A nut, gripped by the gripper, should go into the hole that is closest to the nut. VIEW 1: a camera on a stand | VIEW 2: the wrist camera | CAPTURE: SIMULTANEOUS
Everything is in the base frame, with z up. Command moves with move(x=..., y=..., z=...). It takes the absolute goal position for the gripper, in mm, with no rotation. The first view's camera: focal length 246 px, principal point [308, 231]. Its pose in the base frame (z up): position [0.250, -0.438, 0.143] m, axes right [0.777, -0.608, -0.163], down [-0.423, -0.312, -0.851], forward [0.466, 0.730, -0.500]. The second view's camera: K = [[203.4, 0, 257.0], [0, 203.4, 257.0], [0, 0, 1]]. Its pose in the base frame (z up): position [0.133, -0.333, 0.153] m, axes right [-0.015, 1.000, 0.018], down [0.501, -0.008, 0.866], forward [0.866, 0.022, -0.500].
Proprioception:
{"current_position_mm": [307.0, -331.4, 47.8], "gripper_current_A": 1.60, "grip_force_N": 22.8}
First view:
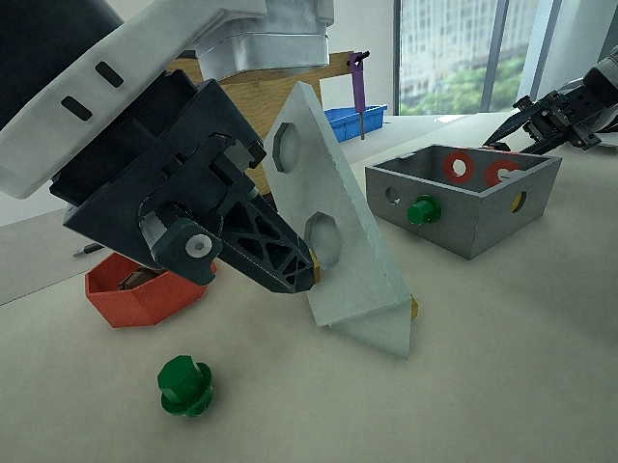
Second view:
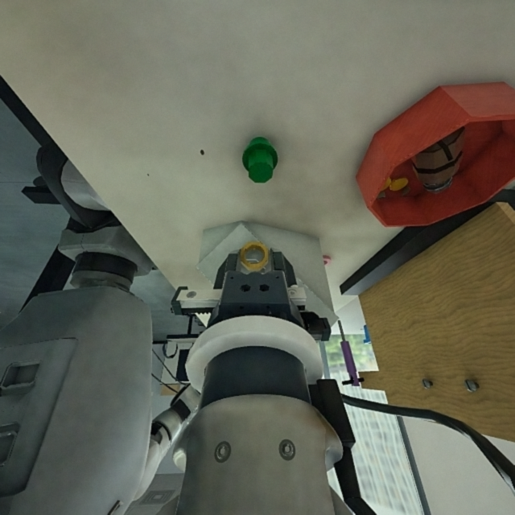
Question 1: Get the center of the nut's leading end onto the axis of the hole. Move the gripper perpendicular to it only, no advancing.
move(x=313.1, y=-336.7, z=63.6)

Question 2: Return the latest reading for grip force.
22.8 N
